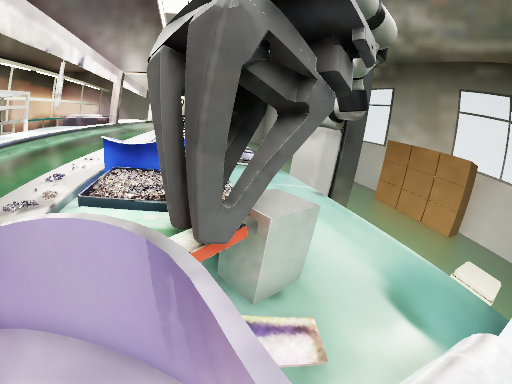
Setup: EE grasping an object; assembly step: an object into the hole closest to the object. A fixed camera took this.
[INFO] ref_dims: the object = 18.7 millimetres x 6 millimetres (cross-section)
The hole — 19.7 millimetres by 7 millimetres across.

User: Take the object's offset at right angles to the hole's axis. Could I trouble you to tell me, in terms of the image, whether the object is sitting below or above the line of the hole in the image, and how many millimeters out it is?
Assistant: Below, 1.6 mm

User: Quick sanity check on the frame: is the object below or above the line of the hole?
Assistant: Below

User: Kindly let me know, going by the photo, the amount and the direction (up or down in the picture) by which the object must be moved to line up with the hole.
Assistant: Up, 1.6 mm

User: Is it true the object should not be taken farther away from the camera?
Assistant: Yes

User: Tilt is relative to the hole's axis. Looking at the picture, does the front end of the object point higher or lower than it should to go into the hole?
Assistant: higher

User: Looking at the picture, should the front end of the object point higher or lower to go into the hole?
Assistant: lower

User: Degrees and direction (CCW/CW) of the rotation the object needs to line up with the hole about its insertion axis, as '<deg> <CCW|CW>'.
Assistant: 9.7 CW

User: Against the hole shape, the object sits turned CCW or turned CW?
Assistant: CCW
